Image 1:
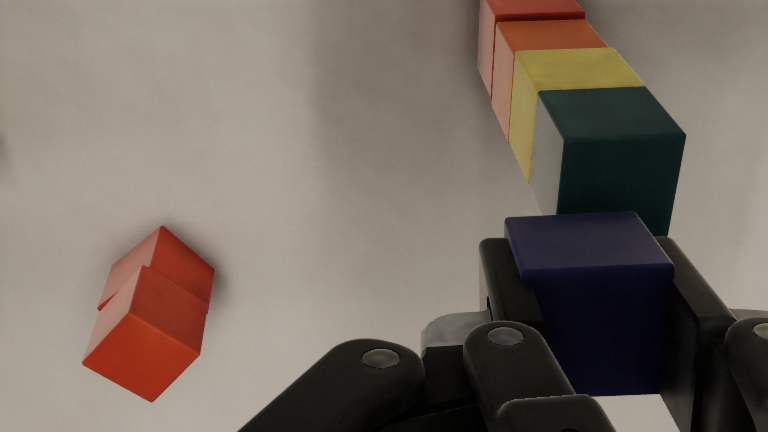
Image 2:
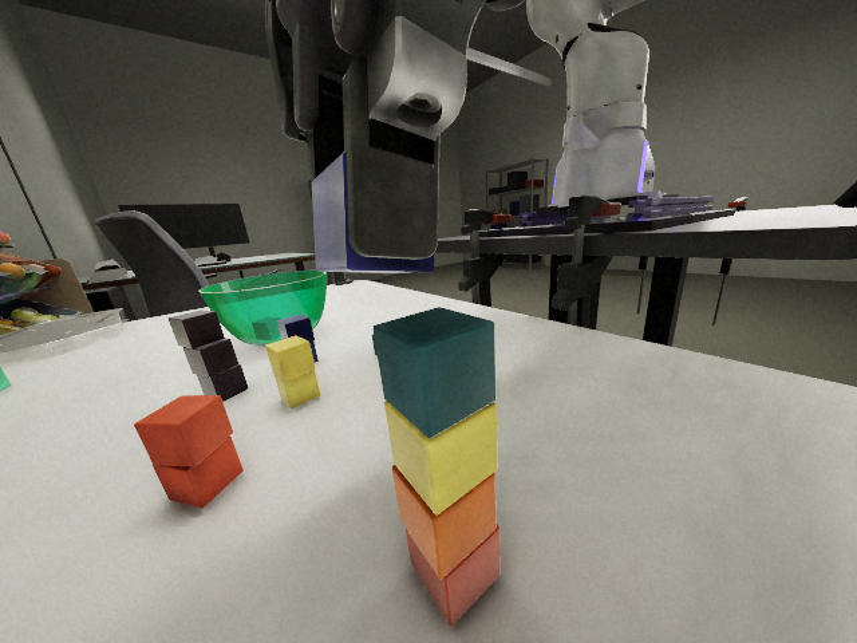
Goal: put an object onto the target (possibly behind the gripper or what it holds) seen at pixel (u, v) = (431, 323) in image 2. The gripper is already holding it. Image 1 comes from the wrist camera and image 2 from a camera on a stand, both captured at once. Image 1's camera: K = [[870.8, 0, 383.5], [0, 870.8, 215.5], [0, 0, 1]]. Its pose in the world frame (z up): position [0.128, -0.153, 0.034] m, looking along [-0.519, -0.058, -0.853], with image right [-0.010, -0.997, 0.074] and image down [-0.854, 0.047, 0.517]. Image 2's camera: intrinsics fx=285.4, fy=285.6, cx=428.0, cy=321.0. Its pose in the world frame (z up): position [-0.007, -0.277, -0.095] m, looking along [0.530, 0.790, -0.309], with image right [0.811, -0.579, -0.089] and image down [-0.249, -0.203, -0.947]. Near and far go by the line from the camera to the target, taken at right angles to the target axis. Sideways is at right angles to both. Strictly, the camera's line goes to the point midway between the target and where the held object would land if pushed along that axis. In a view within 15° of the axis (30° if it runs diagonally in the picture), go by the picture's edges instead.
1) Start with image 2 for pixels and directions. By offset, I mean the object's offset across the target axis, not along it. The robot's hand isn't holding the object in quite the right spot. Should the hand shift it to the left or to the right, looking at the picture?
It should shift it to the right.
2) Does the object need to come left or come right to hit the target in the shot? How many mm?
Right, 14.7 mm
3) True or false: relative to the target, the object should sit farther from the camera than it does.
False
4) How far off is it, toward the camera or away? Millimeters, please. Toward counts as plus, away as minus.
-7.6 mm
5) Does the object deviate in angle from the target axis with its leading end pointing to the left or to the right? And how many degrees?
6.6° left
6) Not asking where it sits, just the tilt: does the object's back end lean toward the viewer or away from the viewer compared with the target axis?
away
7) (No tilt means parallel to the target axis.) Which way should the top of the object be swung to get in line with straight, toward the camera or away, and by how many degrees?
Toward the camera, 8.8°
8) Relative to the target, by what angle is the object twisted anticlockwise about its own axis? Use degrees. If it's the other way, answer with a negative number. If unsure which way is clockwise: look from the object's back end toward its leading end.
2.1
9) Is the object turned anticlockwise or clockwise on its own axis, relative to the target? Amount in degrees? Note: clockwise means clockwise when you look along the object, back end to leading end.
2.1° anticlockwise
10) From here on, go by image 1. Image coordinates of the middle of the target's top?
(618, 191)
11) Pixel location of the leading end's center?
(568, 272)
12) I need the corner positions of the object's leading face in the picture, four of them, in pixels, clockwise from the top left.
(503, 215), (636, 209), (629, 326), (504, 331)
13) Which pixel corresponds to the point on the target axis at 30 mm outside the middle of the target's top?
(669, 274)
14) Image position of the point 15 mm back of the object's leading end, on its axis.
(583, 307)
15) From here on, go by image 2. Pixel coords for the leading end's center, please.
(373, 271)
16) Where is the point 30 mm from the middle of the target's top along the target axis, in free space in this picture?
(421, 210)
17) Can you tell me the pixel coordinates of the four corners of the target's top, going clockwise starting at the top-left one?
(370, 325), (439, 305), (496, 320), (418, 349)
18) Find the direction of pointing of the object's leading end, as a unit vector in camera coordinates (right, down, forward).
[-0.01, 0.99, 0.15]
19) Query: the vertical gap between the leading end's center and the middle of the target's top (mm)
15.1
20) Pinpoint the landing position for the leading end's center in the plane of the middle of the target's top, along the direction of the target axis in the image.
(380, 321)
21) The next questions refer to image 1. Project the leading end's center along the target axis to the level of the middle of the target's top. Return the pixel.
(550, 231)
